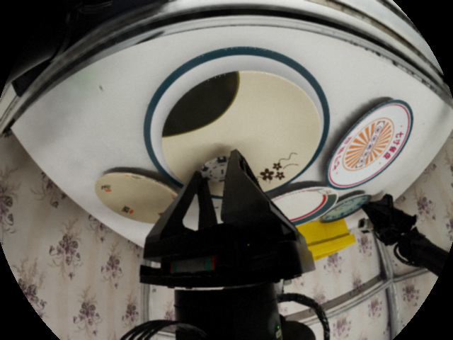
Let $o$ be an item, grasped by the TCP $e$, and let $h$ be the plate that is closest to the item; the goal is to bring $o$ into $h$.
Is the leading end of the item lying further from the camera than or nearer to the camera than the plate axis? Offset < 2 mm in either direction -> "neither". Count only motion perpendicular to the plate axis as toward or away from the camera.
Further
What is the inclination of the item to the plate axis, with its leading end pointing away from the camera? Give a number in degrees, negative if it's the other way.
-9.2
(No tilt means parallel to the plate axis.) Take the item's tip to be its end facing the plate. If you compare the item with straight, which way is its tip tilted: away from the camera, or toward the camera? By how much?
Toward the camera, 9.2 degrees
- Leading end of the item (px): (221, 168)
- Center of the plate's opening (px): (245, 153)
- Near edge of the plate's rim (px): (239, 74)
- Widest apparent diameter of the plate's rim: 155 px
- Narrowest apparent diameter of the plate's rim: 119 px
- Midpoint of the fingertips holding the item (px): (217, 165)
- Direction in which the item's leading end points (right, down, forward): [-0.18, -0.84, 0.51]
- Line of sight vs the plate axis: 45.1°
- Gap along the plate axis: 9 mm
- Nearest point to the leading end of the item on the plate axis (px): (247, 160)
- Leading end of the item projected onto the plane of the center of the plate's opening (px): (221, 161)
